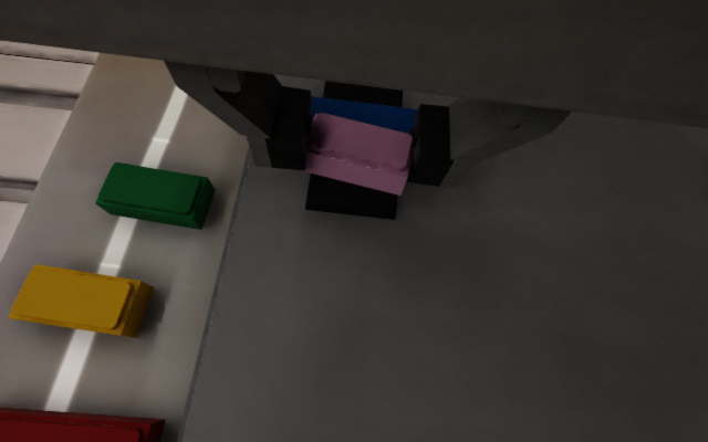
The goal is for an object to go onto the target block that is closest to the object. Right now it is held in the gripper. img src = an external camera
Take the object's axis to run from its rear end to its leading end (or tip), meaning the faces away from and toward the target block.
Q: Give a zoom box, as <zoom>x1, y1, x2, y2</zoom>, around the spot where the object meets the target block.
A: <zoom>190, 70, 440, 320</zoom>
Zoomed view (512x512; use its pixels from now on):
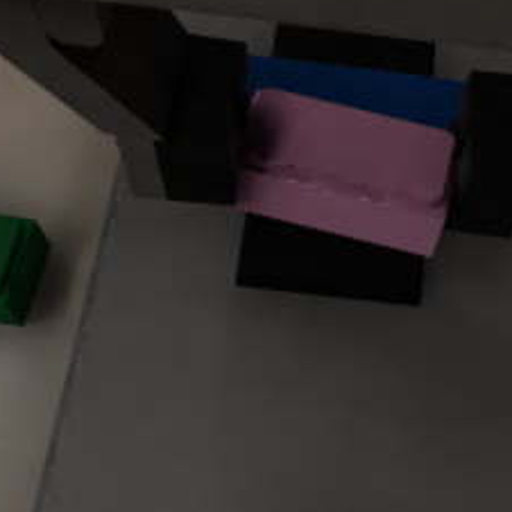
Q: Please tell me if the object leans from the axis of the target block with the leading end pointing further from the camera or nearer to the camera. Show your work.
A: If it were straight, the object would be seen about 31° from end-on
It's seen about 39° from end-on
Its rear end leans 39 - 31 = 8° further from the camera, so its leading end points nearer to the camera
=> Nearer
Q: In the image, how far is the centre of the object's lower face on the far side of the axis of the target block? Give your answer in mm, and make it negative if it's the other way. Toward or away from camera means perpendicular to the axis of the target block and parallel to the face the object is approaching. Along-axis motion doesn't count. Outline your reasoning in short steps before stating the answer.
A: Leading end at (341, 192), target block at (351, 98)
Gap along the axis ≈ 4.0 mm
Pushed straight on, it lands at (339, 205)
Its miss has a component of 107.6 px nearer to the camera
Scale that way ≈ 5.02 px/mm
Offset = 107.6 / 5.02 = 21.4 mm
=> -21.4
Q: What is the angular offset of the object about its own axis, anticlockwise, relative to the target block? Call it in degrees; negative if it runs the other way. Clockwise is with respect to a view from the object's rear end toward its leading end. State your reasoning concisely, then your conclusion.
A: Across its leading end, its midline runs from (242, 167) to (440, 217)
Matched to the target block, that would run from (239, 179) to (442, 204)
So it's rolled about 9° clockwise
=> -9
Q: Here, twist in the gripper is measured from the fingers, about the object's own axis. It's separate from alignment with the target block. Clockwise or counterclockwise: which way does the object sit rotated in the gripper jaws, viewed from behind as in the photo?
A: Clockwise
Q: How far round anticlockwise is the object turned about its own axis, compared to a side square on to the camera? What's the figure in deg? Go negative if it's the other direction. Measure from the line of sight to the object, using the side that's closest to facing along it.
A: -7
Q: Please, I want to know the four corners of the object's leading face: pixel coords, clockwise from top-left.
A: (257, 131), (448, 179), (432, 257), (227, 206)
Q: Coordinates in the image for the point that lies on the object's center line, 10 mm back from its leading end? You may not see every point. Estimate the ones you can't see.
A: (347, 149)
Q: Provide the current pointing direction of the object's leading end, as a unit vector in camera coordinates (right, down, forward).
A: [-0.09, 0.49, 0.87]
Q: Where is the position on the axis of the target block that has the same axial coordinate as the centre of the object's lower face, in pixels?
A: (353, 82)
